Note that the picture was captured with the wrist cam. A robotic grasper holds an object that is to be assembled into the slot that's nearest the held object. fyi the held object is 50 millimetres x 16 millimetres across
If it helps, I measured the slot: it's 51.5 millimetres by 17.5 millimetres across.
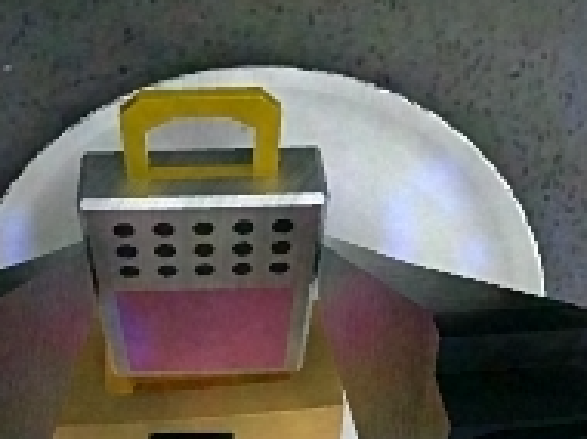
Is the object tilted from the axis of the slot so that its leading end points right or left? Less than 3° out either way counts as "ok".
Left
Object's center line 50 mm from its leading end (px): (203, 235)
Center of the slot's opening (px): (198, 359)
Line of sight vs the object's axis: 30°
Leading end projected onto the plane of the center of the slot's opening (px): (208, 358)
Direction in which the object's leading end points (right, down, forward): [0.01, 0.72, 0.69]
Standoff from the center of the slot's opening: 4.9 mm
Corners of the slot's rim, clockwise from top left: (106, 337), (288, 322), (294, 380), (105, 394)
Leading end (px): (206, 351)
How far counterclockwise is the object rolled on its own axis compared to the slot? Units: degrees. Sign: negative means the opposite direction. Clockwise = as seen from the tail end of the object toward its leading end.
-1
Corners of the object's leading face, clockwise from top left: (115, 328), (296, 323), (301, 373), (112, 378)
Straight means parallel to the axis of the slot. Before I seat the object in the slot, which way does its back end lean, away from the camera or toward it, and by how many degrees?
Away from the camera, by 6 degrees.
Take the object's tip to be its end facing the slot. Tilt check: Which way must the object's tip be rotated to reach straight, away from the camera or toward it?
The tip must be rotated 6° away from the camera.
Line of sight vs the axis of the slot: 23°
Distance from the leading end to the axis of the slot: 2.9 mm
